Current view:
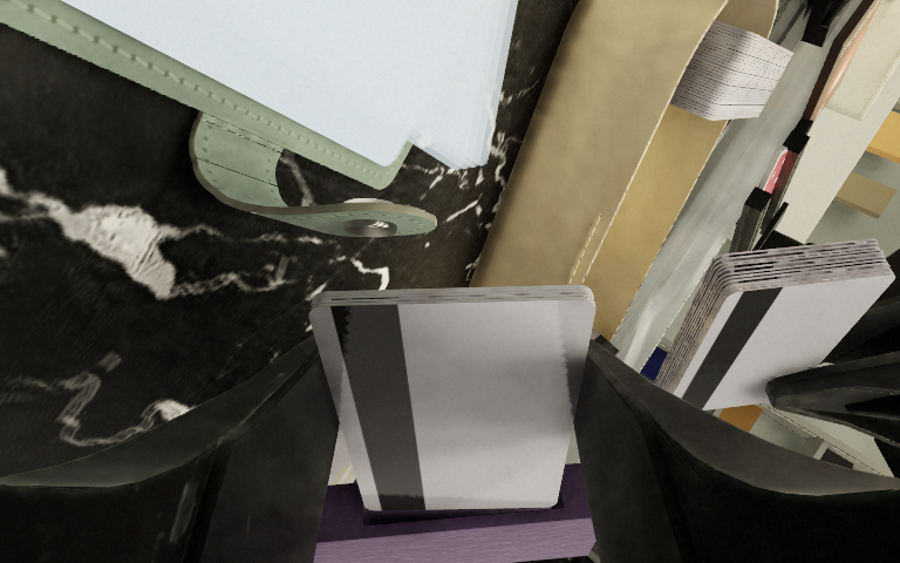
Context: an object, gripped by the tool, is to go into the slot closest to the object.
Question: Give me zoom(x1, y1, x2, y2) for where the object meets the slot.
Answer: zoom(270, 153, 680, 563)
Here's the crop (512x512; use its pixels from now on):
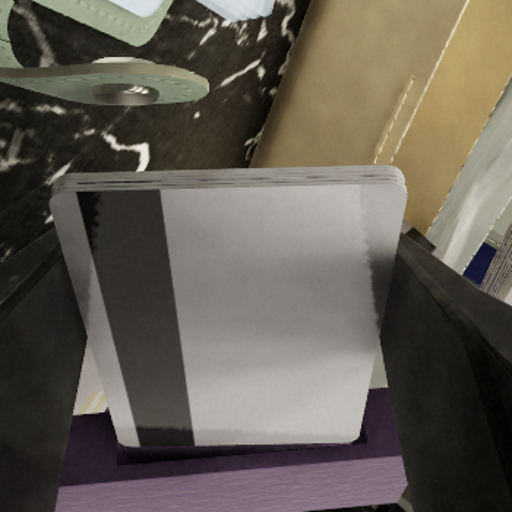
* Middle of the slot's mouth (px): (241, 438)
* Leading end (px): (238, 436)
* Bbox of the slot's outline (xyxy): [117, 411, 368, 466]
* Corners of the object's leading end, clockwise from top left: (124, 430), (353, 426), (355, 442), (122, 447)
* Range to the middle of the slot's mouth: 18.7 cm
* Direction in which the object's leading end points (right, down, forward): [0.03, 0.71, 0.71]
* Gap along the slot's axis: 1.5 mm
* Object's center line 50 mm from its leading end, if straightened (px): (234, 345)
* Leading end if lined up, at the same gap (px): (241, 436)
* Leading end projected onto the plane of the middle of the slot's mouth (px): (238, 438)
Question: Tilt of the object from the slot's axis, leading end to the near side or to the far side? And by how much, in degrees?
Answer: Near side, 7.4°
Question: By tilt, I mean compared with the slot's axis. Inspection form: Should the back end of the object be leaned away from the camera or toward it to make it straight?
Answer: The back end should be leaned 7.4° toward the camera.
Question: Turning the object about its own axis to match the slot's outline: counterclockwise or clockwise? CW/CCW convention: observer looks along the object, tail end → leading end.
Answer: Counterclockwise
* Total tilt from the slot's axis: 7.4°
